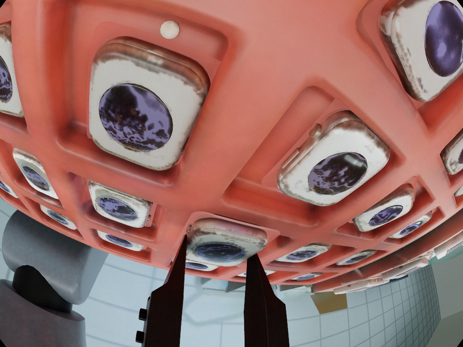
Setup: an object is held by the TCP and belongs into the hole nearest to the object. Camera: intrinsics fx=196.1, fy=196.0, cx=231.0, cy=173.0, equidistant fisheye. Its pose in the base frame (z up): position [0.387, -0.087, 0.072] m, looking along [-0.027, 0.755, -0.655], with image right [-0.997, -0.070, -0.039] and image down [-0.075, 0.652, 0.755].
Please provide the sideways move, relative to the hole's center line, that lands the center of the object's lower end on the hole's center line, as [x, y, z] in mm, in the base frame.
[-7.6, 20.8, 0.0]
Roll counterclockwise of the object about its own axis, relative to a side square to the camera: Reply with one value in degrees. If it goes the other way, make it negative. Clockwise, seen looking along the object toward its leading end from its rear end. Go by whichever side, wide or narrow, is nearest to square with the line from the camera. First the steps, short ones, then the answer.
Across its leading end, its midline runs from (186, 228) to (252, 243)
Square to the camera, that would run from (185, 234) to (256, 238)
So it's rolled about 21° clockwise
Answer: -21
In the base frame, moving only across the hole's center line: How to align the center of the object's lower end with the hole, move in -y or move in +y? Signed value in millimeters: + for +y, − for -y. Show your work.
Move right ≈ 7.0 mm, along [-1.00, -0.03, 0.00]
Move away from the camera ≈ 21.0 mm, along [-0.03, 1.00, 0.00]
y: 7.0 × -0.03 + 21.0 × 1.0 = 20.8 mm
Answer: 20.8
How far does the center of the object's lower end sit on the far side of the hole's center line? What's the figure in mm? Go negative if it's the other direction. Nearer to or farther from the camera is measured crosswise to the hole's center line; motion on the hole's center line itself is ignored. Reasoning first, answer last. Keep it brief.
Leading end at (220, 237), hole at (232, 246)
Gap along the axis ≈ 2.4 mm
Pushed straight in, it lands at (221, 233)
Its miss has a component of 12.6 px toward the camera
Scale that way ≈ 0.6 px/mm
Offset = 12.6 / 0.6 = 21.0 mm
Answer: -21.0
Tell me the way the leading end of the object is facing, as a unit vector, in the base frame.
[0.01, 0.07, -1.00]
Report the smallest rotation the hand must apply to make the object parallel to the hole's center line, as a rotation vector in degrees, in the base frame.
[-4, 1, 0]
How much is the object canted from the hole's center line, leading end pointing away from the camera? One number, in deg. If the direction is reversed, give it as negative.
4
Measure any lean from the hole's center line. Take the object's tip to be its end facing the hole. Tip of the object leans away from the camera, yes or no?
Yes
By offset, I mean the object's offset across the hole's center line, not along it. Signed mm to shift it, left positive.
-7.0 mm
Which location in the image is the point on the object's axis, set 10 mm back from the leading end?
(220, 254)
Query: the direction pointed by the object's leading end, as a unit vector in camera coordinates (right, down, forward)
[0.02, -0.71, 0.71]
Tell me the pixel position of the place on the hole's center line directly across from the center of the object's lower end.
(232, 249)
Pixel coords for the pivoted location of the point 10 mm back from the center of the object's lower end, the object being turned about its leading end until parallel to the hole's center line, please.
(219, 254)
